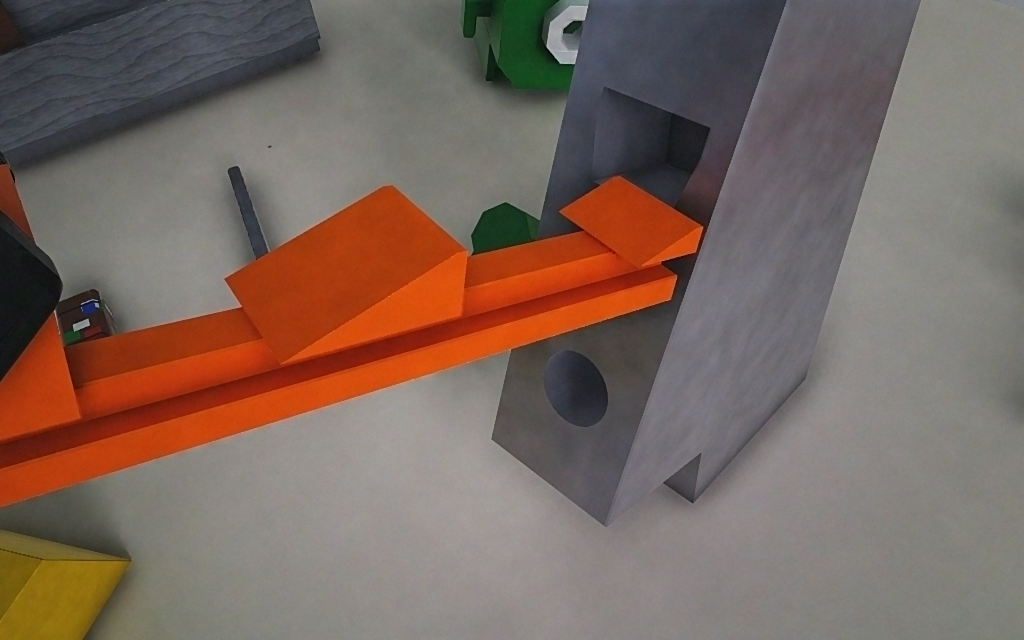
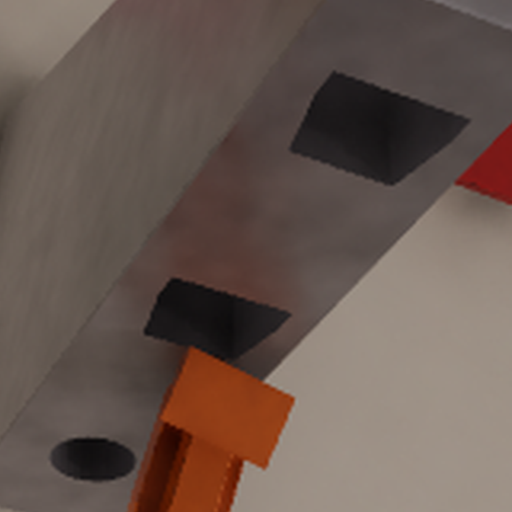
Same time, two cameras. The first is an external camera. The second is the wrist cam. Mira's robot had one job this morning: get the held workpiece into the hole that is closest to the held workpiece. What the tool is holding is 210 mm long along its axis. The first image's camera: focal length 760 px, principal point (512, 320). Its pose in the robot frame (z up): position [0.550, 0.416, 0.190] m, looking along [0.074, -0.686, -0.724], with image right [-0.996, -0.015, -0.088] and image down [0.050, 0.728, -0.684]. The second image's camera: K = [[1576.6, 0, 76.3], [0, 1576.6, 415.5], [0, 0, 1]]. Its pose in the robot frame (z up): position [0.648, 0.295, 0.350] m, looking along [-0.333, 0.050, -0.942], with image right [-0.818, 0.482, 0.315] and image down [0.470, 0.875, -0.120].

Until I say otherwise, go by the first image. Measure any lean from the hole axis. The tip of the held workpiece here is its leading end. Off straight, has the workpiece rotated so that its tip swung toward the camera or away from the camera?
Toward the camera

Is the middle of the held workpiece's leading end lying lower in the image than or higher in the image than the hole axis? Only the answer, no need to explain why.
Lower
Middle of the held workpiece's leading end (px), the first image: (649, 240)
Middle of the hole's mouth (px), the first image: (641, 153)
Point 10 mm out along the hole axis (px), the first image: (607, 161)
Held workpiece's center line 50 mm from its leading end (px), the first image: (383, 305)
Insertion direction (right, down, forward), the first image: [0.67, -0.27, 0.70]
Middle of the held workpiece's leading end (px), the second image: (224, 390)
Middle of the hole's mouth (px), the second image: (210, 322)
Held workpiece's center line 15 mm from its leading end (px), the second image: (202, 462)
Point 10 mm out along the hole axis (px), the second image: (209, 372)
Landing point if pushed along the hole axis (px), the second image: (224, 370)
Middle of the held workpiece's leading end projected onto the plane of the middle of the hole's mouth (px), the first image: (662, 235)

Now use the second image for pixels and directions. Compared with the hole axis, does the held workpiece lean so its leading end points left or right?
Right

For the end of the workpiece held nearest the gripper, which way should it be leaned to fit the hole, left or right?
right

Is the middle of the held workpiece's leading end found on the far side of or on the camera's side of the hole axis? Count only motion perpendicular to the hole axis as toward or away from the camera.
Far side

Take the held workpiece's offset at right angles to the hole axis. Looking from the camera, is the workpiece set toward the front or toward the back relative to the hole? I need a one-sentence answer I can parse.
It is set toward the back.
